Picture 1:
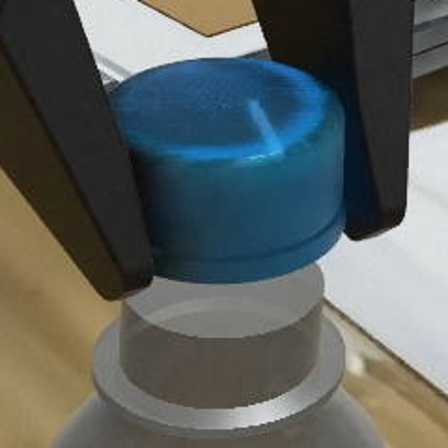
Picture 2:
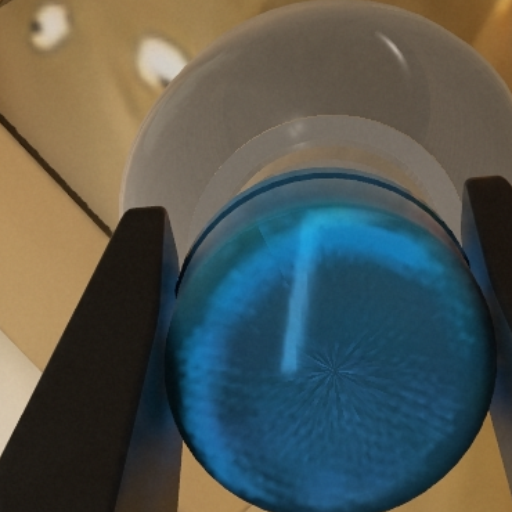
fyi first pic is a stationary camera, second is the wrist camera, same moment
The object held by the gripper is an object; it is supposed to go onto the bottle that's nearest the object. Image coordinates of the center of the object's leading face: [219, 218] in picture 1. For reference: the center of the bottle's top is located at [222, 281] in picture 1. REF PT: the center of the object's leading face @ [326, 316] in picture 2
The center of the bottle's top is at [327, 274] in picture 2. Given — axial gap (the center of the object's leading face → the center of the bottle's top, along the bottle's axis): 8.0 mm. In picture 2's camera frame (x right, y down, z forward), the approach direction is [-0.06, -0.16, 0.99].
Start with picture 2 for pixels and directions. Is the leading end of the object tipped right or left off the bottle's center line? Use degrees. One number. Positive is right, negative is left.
0
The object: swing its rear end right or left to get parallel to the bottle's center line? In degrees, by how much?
0°
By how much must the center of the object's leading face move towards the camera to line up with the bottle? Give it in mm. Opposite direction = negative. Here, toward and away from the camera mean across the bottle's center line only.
2
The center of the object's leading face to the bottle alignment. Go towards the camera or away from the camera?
Towards
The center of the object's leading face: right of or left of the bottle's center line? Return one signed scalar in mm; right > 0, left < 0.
-1
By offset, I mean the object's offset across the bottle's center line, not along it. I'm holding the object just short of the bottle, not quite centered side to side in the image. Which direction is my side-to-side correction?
Rightward.
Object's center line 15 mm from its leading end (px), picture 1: [217, 113]
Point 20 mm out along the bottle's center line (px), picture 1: [221, 144]
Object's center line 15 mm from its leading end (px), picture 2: [334, 366]
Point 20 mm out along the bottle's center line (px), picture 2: [337, 331]
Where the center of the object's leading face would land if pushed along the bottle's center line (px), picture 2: [323, 294]
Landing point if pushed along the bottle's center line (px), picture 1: [220, 271]
